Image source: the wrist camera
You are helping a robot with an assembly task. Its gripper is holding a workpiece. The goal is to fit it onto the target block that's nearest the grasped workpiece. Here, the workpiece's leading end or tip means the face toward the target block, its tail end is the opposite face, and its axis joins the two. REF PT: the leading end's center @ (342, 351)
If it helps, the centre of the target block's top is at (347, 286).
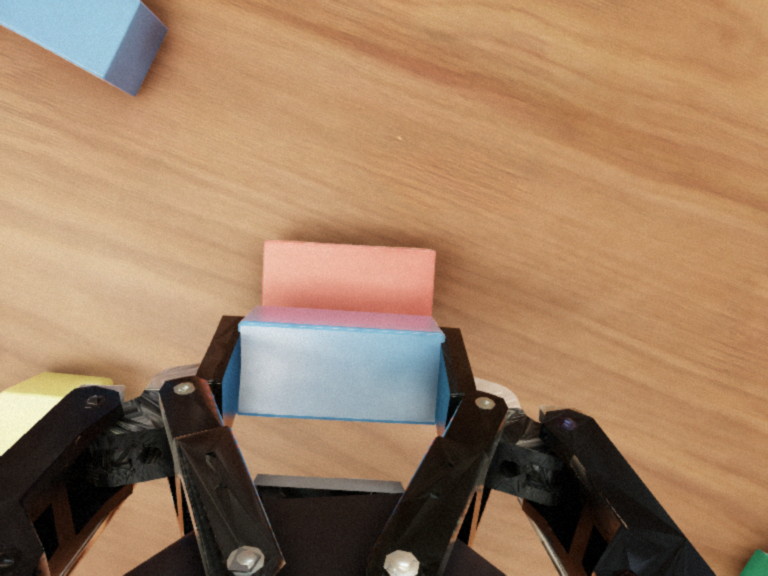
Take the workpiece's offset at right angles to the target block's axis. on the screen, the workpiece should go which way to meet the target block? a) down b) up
b
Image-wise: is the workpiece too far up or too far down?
Too far down
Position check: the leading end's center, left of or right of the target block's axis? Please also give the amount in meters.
0.0016 m left
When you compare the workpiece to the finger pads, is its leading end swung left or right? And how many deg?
0°
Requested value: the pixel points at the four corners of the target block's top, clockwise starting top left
(262, 240), (435, 249), (430, 332), (259, 324)
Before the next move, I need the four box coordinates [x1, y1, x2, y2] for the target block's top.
[259, 240, 435, 332]
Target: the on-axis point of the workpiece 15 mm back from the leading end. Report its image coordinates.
(341, 362)
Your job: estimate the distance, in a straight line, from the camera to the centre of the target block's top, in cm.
21.9 cm
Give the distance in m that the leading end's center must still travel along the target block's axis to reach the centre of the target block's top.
Can't tell exactly when looking along the axis: probably 0.0010 to 0.0230 m. A side view would settle it.
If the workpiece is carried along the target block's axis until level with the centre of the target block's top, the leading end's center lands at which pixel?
(343, 345)
